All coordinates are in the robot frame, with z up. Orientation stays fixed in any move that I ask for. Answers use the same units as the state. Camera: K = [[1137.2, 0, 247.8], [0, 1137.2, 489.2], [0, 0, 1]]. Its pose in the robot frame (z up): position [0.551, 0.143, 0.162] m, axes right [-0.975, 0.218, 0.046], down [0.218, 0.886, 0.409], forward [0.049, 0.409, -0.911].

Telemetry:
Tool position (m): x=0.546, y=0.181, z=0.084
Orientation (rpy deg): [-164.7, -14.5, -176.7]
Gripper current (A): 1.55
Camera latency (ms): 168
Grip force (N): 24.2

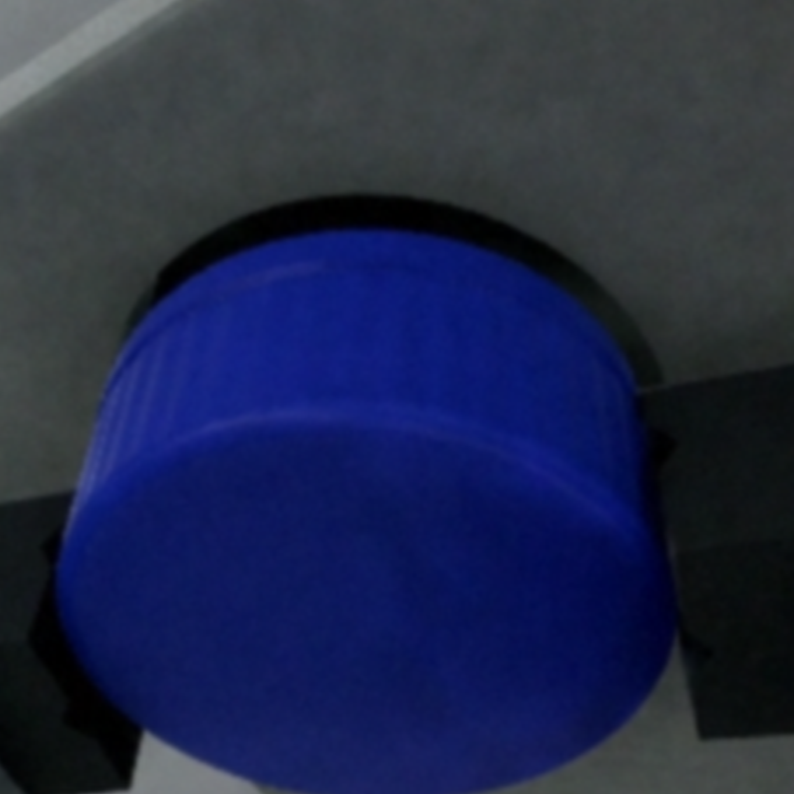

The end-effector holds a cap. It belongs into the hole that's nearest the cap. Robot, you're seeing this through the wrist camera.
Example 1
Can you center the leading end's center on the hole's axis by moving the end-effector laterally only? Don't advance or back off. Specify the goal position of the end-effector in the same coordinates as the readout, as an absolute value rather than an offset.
x=0.546, y=0.184, z=0.083
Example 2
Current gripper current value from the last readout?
1.55 A
